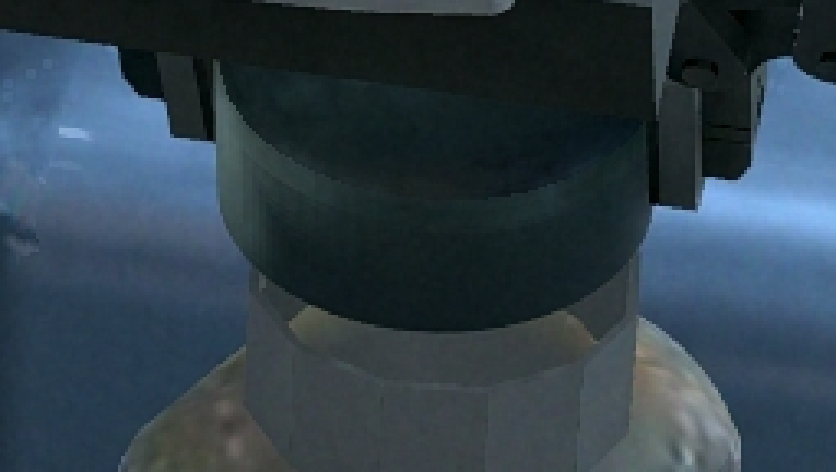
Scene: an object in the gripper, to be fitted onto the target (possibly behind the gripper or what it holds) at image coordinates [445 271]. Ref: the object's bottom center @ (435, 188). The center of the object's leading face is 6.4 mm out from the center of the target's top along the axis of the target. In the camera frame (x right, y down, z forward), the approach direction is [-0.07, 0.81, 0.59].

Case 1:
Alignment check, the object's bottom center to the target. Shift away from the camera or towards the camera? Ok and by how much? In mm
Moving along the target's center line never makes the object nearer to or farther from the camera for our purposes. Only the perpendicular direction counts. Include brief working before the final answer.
Bottom at (435, 188), target at (445, 271)
Gap along the axis ≈ 6.4 mm
Pushed straight on, it lands at (433, 225)
Its miss has a component of 45.0 px away from the camera
Scale that way ≈ 4.31 px/mm
Offset = 45.0 / 4.31 = 10.4 mm
Answer: towards, 10.4 mm
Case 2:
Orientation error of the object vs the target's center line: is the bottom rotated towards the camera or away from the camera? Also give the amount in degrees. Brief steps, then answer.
If it were straight, the object would be seen about 54° from end-on
It's seen about 50° from end-on
Its top leans 54 - 50 = 4° towards the camera, so its bottom points away from the camera
Answer: away, 4°
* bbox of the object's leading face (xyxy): [216, 50, 654, 334]
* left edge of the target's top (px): (246, 259)
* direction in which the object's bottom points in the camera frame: [-0.05, 0.76, 0.65]
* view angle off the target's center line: 53°
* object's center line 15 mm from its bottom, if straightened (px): (440, 100)
